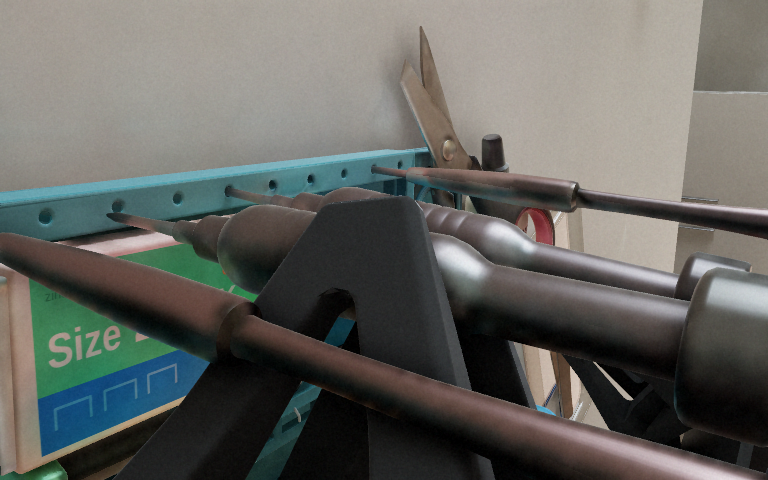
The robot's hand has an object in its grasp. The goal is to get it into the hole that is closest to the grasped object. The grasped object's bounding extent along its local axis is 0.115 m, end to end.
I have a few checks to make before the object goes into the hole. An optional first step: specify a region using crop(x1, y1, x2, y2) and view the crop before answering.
crop(60, 100, 260, 300)
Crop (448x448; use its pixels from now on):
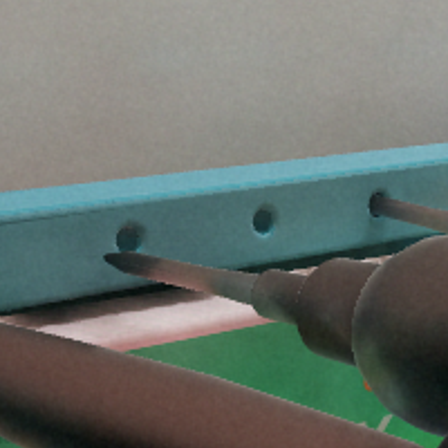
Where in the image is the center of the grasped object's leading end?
[106, 257]
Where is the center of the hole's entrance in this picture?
[130, 240]
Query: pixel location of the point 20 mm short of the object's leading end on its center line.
[263, 292]
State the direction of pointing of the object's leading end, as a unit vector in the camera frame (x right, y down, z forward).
[-0.83, -0.16, 0.53]
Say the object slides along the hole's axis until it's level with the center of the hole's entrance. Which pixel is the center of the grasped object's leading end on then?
[97, 255]
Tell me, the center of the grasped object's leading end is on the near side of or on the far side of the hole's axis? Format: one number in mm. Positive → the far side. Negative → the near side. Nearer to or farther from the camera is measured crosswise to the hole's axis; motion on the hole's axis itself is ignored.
-3
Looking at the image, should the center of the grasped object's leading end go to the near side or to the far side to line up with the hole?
far side
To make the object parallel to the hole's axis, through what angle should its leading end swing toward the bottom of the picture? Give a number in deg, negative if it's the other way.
1.3
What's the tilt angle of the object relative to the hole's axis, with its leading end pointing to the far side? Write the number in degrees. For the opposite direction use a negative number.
0.1
